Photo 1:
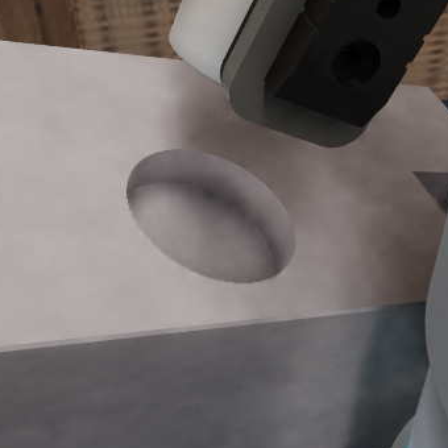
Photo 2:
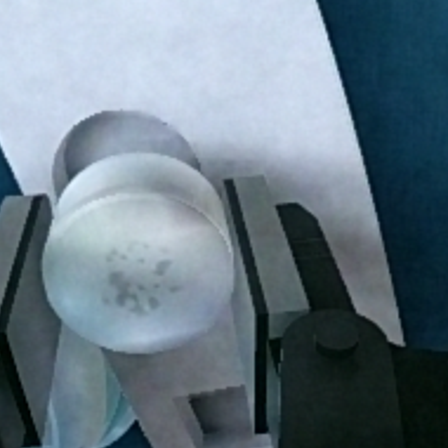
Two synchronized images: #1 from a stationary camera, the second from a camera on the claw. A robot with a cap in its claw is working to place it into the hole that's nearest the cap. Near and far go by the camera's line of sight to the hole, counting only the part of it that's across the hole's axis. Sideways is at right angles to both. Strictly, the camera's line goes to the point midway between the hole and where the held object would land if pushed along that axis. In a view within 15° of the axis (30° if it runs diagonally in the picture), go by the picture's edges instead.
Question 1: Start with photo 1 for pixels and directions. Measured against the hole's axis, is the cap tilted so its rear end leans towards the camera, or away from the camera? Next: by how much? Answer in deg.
9° away

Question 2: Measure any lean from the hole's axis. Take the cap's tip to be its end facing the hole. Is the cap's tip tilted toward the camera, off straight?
Yes.

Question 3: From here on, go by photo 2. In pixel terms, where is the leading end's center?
[140, 232]

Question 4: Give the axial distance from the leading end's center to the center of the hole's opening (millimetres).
26

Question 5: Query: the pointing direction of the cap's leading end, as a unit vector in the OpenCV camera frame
[0.01, -0.48, 0.88]

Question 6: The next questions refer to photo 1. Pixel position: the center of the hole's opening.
[213, 210]

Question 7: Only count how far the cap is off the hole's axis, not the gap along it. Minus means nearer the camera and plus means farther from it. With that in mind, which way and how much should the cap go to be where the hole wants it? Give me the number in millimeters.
-6 mm

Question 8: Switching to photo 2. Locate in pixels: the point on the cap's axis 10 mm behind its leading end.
[138, 263]

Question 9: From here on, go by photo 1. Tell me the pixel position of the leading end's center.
[253, 67]

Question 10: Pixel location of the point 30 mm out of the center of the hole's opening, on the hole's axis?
[285, 77]

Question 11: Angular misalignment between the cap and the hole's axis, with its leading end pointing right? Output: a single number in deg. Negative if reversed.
3

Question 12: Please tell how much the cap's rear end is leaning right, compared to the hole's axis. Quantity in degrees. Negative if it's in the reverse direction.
-3

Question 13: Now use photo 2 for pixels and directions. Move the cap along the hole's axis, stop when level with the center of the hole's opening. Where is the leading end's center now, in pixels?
[163, 173]

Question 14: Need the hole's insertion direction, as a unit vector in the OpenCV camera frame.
[0.17, -0.47, 0.86]

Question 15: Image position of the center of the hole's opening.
[126, 183]

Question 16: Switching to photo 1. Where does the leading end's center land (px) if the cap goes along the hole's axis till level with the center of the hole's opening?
[197, 177]
